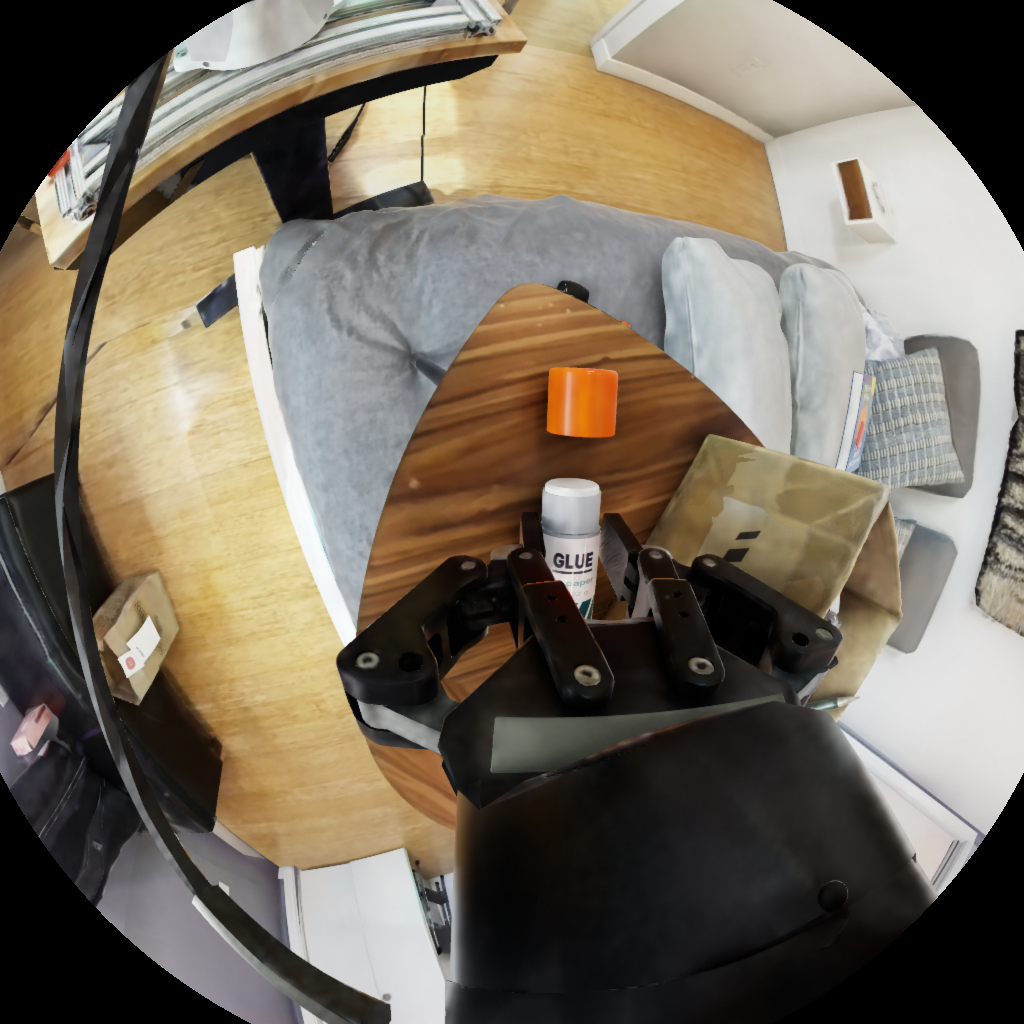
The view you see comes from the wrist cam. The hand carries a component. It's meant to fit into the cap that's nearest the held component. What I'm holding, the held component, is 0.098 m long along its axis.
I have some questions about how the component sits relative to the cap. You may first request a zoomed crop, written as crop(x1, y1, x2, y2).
crop(420, 380, 680, 640)
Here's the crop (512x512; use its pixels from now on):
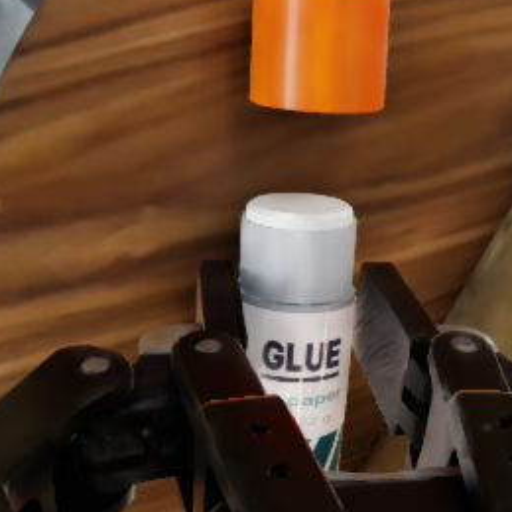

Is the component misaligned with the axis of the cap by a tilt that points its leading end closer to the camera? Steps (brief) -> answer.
Leading end at (300, 202)
30 mm back along its center line: (292, 335)
If it were straight, that would be at (291, 332)
The difference has a component of 2.3 px closer to the camera
At about 1.85 px/mm, that's 2.3 / 1.85 = 1.2 mm
Its back end leans asin(1.2 / 30) = 2° that way, so its leading end points farther from the camera
So: No
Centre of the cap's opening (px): (316, 102)
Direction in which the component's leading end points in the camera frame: [0.01, -0.96, -0.29]
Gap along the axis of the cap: 21.2 mm
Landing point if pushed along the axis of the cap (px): (305, 101)
